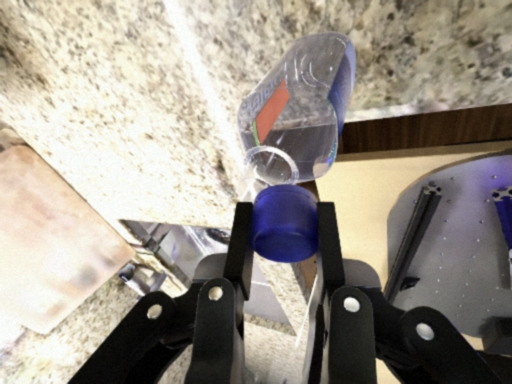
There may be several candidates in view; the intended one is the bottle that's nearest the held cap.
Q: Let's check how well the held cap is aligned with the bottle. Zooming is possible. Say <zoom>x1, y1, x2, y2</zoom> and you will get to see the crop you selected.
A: <zoom>190, 80, 400, 290</zoom>
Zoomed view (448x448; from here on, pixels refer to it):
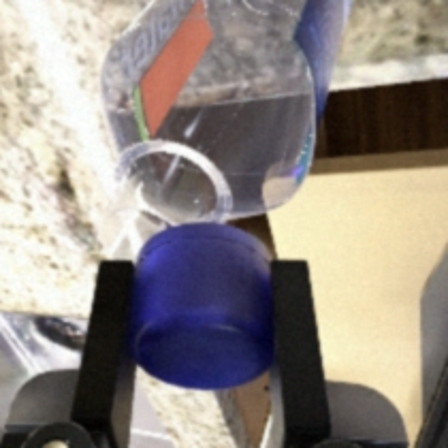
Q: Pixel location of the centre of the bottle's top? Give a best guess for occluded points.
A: (144, 243)
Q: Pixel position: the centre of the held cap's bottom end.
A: (203, 268)
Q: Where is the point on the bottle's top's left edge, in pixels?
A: (96, 222)
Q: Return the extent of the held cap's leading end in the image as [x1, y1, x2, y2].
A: [135, 221, 273, 307]
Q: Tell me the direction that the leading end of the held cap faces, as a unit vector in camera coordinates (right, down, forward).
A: [0.09, -0.75, 0.66]
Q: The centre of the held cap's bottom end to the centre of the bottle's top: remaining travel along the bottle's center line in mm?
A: 4.8 mm
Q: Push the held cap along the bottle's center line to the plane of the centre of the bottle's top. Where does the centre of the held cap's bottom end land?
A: (209, 253)
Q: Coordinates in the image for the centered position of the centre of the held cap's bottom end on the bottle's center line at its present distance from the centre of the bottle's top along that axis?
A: (137, 257)
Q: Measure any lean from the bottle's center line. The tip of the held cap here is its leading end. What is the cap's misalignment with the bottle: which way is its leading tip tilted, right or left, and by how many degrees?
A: Left, 15 degrees
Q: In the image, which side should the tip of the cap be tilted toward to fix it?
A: Right
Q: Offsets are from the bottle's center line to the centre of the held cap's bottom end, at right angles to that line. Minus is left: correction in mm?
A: -14.9 mm
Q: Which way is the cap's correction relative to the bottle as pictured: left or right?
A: Left
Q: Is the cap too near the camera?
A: Yes
